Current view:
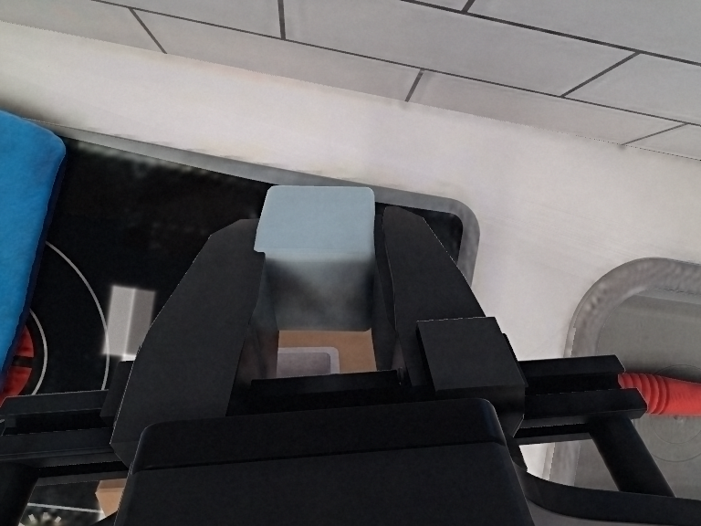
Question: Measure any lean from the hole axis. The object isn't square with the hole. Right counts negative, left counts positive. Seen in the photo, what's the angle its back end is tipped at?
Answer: 4°
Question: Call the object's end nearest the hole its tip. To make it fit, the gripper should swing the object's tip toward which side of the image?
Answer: Left
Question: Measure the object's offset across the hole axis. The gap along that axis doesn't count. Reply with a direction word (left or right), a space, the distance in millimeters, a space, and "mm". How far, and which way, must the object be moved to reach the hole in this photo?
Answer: left 10.8 mm
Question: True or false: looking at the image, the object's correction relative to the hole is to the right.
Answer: False
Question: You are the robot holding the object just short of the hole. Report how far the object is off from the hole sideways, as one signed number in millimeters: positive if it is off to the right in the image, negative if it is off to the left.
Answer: +10.8 mm
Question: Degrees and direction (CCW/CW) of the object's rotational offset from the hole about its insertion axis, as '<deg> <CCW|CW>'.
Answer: 5 CW
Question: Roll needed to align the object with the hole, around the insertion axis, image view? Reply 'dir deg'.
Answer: ccw 5
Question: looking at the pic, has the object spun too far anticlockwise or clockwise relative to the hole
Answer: clockwise
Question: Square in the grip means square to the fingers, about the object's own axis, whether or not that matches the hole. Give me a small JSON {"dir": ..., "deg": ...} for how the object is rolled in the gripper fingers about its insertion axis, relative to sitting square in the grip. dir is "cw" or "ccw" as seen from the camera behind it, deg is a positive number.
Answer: {"dir": "cw", "deg": 6}
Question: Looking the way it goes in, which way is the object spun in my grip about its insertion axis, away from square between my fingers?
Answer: Clockwise
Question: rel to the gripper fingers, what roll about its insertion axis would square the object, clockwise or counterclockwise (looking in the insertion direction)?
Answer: counterclockwise
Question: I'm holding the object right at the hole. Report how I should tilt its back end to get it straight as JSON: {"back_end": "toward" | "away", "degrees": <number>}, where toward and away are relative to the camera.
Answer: {"back_end": "away", "degrees": 12}
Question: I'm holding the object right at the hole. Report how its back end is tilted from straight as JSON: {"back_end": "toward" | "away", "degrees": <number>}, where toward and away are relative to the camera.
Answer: {"back_end": "toward", "degrees": 12}
